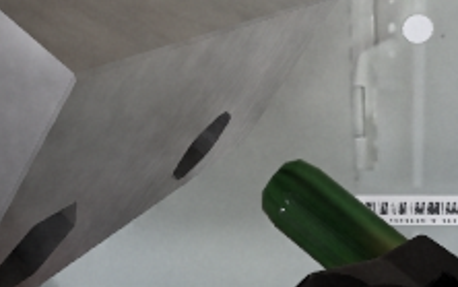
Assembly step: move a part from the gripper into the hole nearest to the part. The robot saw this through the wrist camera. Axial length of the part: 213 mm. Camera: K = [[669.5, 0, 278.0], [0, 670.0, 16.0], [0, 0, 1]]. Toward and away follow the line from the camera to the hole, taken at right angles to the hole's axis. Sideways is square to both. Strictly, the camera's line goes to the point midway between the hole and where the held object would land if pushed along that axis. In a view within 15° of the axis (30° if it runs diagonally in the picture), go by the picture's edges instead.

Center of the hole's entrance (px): (202, 146)
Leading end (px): (271, 176)
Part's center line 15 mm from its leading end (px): (320, 215)
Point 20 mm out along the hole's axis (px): (264, 198)
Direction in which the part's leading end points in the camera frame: [-0.78, -0.59, 0.21]
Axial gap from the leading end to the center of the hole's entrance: 18 mm
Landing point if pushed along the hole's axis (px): (217, 131)

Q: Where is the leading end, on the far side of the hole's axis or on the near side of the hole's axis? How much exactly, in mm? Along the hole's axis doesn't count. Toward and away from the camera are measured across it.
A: Hard to tell from this view: probably between 7 mm to the near side and 4 mm to the far side. A closer look or another angle would help.
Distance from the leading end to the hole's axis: 6 mm
